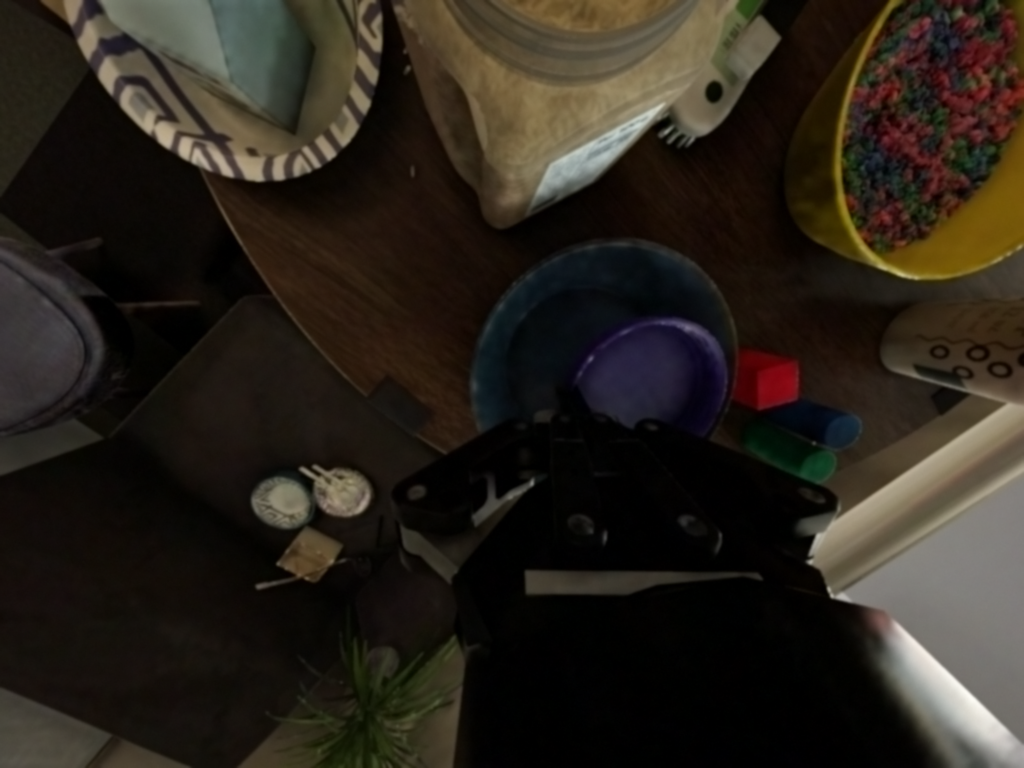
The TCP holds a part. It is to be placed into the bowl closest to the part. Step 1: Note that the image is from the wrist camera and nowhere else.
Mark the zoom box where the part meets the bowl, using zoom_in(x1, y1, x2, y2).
zoom_in(390, 70, 930, 610)
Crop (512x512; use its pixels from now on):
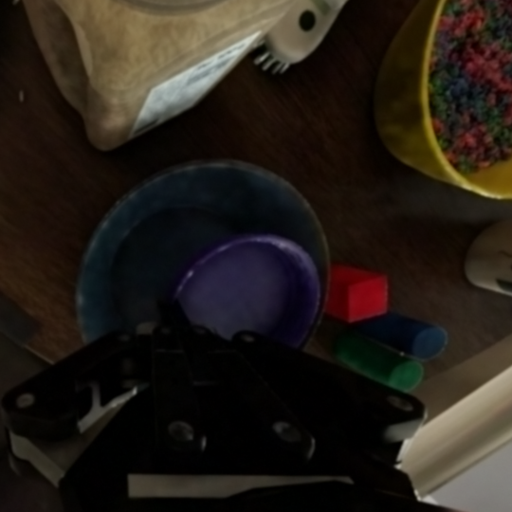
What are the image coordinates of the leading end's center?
(229, 307)
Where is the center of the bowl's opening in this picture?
(204, 300)
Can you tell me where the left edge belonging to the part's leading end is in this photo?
(159, 312)
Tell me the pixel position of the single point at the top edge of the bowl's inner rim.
(215, 166)
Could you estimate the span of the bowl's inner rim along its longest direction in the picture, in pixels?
254
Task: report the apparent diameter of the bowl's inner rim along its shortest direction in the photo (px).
227
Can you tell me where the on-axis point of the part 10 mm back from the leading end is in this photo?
(238, 314)
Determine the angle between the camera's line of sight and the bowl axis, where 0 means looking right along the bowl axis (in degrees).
27
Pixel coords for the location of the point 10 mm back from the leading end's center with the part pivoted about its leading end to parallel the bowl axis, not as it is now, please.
(237, 312)
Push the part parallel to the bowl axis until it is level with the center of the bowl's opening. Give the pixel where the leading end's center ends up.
(217, 298)
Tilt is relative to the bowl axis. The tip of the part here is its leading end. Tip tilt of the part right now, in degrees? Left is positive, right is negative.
+6°
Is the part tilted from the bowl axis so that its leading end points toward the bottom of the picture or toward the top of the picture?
up
